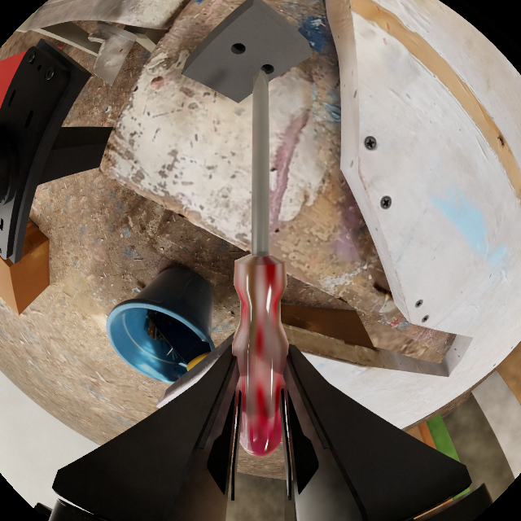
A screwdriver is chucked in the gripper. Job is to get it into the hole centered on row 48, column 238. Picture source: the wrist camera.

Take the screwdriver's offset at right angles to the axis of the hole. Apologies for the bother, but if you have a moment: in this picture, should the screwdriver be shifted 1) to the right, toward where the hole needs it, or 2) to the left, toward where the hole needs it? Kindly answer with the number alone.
2
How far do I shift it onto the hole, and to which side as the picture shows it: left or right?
9.7 mm to the left
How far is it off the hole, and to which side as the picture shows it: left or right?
9.7 mm to the right
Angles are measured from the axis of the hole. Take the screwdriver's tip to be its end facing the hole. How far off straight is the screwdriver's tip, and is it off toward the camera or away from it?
15°, toward the camera
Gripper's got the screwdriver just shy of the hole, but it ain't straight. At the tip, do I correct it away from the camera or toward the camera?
Away
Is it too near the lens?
Yes
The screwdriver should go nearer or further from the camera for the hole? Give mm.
Further, 1.5 mm.
